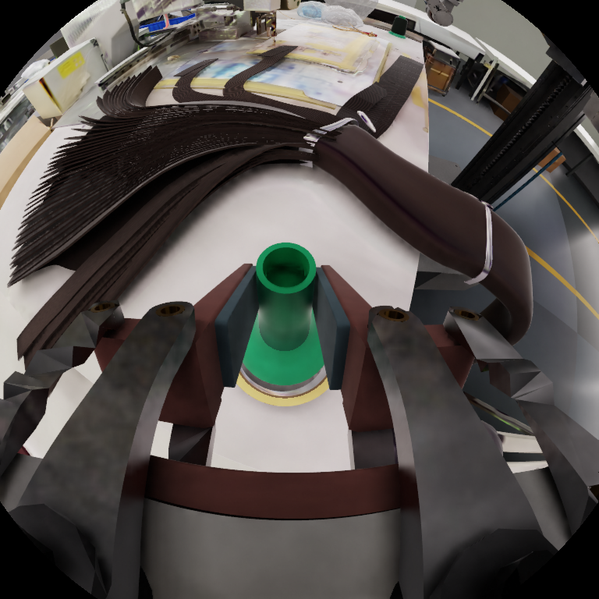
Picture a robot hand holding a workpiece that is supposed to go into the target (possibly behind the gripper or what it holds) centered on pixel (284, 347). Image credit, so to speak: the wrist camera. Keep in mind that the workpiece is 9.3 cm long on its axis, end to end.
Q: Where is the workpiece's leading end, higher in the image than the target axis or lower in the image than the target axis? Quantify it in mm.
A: 6.5 mm higher
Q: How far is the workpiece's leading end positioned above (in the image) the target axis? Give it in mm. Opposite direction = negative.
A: 6.5
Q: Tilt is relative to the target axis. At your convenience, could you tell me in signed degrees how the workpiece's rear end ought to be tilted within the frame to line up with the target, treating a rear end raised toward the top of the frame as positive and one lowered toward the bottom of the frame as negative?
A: -10°
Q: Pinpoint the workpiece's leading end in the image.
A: (284, 337)
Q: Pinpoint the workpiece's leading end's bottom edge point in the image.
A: (284, 385)
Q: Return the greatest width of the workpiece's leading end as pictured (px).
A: 95
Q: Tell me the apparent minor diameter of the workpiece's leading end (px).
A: 91
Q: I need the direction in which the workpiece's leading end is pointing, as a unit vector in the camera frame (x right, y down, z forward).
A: [-0.07, 0.41, 0.91]
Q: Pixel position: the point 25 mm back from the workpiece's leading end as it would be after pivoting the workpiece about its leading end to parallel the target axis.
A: (284, 333)
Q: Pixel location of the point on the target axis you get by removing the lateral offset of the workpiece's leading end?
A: (284, 346)
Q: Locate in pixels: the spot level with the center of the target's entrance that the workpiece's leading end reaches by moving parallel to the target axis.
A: (283, 339)
